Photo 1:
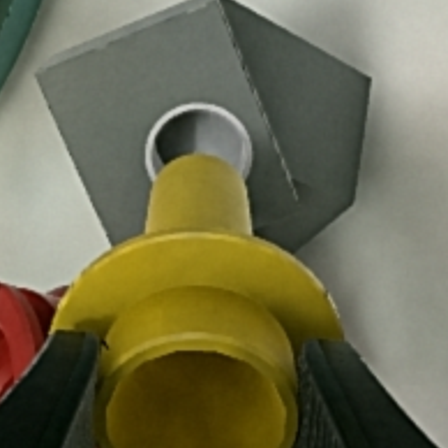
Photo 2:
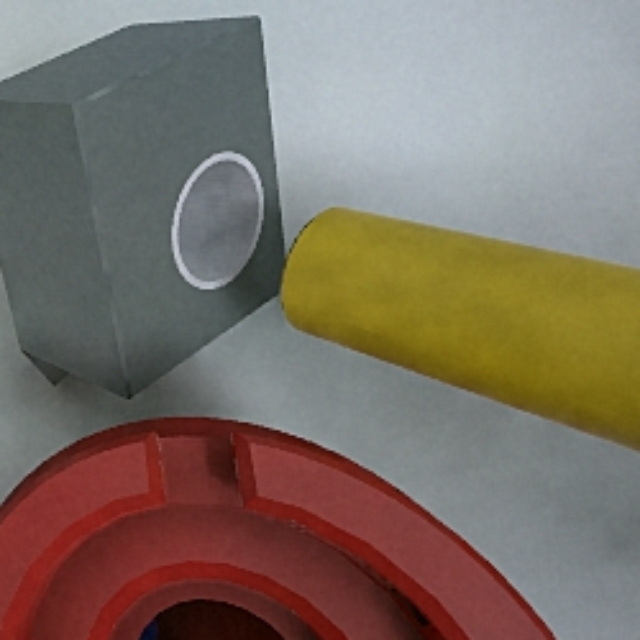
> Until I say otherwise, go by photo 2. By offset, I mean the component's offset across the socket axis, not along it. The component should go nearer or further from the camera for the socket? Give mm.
Nearer, 0.8 mm.
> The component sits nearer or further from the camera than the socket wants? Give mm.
Further, 0.8 mm.
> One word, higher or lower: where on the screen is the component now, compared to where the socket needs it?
lower
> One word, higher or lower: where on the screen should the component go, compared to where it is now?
higher
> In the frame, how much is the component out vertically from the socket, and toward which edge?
4.3 mm, toward the bottom edge
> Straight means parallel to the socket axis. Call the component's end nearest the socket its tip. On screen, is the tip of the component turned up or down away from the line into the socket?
up
